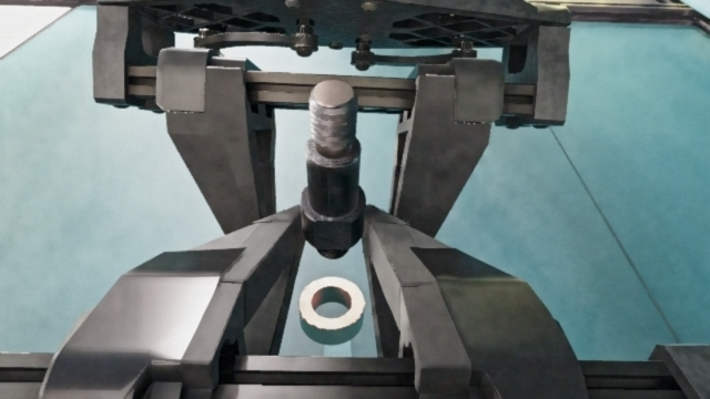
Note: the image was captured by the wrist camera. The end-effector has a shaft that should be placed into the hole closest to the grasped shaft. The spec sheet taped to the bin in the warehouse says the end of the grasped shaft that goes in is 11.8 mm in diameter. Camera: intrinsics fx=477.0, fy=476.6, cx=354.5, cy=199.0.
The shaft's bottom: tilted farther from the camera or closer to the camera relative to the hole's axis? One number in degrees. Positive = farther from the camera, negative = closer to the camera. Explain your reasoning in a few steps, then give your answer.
If it were straight, the shaft would be seen about 45° from end-on
It's seen about 34° from end-on
Its rear end leans 45 - 34 = 11° closer to the camera, so its bottom points farther from the camera
Final answer: 11
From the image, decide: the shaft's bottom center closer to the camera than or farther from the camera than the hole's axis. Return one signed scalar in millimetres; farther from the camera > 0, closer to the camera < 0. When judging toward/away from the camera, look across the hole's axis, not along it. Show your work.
Bottom at (332, 246), hole at (331, 301)
Gap along the axis ≈ 28.0 mm
Pushed straight in, it lands at (332, 298)
Its miss has a component of 3.2 px farther from the camera
Scale that way ≈ 2.09 px/mm
Offset = 3.2 / 2.09 = 1.5 mm
Final answer: 1.5
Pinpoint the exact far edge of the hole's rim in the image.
(331, 286)
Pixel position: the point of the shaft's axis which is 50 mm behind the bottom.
(332, 142)
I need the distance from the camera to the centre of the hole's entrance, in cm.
18.6 cm
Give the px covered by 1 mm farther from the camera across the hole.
2.1
